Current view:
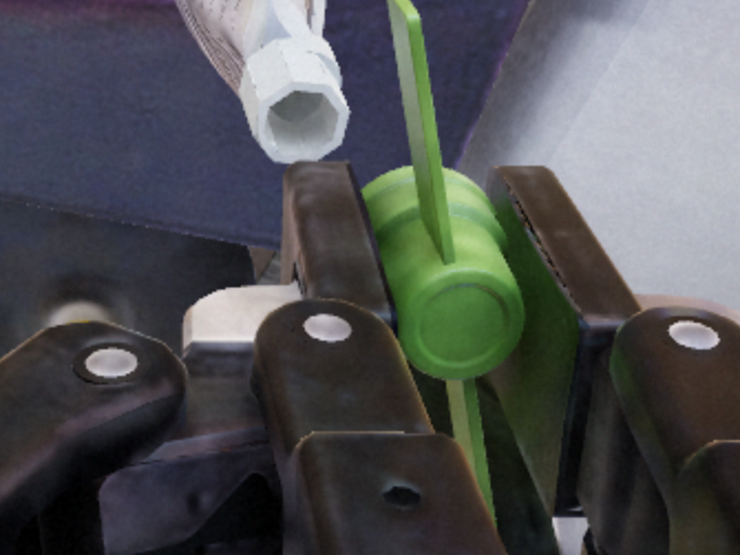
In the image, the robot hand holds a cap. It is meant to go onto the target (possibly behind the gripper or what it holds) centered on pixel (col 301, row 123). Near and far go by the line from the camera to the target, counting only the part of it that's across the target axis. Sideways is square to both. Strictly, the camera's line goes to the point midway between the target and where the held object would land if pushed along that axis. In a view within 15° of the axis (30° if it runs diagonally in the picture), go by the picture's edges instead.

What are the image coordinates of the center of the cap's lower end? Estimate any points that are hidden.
(414,238)
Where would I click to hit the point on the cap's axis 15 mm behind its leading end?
(450,303)
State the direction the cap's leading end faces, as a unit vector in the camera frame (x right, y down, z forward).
[-0.07, -0.39, 0.92]
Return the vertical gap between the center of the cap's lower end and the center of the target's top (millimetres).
28.1 mm
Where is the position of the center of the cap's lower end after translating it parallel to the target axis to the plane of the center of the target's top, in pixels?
(360,116)
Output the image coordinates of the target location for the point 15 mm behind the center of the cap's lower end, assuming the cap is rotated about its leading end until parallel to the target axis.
(449,318)
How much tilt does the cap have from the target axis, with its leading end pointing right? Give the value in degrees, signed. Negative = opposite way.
-3
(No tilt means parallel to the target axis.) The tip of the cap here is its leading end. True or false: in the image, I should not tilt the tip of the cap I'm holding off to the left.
True
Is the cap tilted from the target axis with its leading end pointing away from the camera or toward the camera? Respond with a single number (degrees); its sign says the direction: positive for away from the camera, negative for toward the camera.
7
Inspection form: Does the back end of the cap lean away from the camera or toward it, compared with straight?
The back end leans 7° toward the camera.
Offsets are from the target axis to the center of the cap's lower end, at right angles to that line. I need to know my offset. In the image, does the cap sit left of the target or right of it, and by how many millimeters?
Right of it, 7.3 mm
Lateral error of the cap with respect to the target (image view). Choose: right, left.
Right
